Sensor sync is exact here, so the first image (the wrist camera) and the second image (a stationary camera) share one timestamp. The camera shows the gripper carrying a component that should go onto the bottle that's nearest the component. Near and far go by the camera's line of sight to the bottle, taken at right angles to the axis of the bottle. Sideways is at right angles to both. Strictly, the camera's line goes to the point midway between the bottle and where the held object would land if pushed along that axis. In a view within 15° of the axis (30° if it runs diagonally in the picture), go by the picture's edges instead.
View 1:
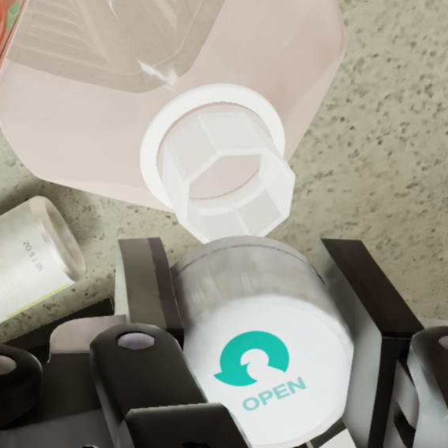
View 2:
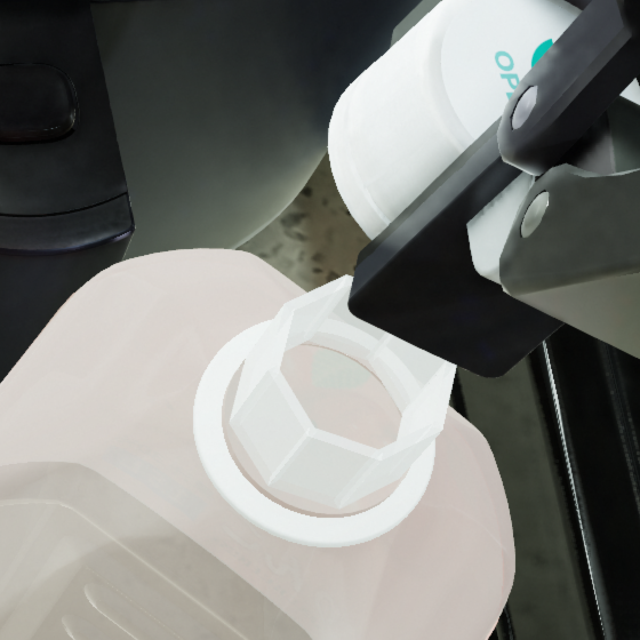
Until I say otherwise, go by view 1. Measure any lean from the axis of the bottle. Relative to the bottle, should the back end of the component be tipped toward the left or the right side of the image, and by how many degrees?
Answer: Toward the right side, 3 degrees

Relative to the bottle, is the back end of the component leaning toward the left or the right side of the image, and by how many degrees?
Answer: Toward the left side, 3 degrees

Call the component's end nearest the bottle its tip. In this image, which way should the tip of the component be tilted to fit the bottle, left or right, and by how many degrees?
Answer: Left, 3 degrees

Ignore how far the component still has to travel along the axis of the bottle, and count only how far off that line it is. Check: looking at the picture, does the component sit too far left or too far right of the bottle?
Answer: Too far left

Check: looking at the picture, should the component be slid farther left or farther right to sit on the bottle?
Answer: Farther right

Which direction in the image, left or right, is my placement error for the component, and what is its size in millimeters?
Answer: Left, 9.7 mm

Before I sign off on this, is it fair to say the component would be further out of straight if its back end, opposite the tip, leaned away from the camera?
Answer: No
